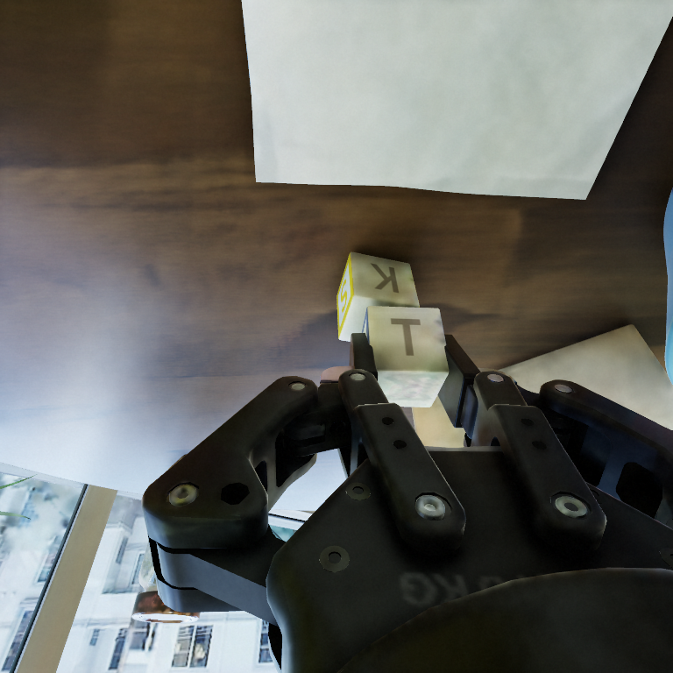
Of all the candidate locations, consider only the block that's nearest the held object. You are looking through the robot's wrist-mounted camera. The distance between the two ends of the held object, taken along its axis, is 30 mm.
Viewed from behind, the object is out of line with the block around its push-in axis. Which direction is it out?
Counterclockwise
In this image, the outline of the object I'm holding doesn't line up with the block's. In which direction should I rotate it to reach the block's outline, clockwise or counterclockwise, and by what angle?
Clockwise, 9°.
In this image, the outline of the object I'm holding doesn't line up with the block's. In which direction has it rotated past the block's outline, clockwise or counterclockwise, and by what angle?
Counterclockwise, 9°.
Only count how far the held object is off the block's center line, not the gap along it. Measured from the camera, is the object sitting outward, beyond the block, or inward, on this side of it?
Outward
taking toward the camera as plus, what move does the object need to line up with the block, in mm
+2 mm
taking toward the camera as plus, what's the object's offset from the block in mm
-2 mm
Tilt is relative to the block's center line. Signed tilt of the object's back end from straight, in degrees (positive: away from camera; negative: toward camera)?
+6°
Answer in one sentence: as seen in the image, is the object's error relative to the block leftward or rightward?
Its error is rightward.
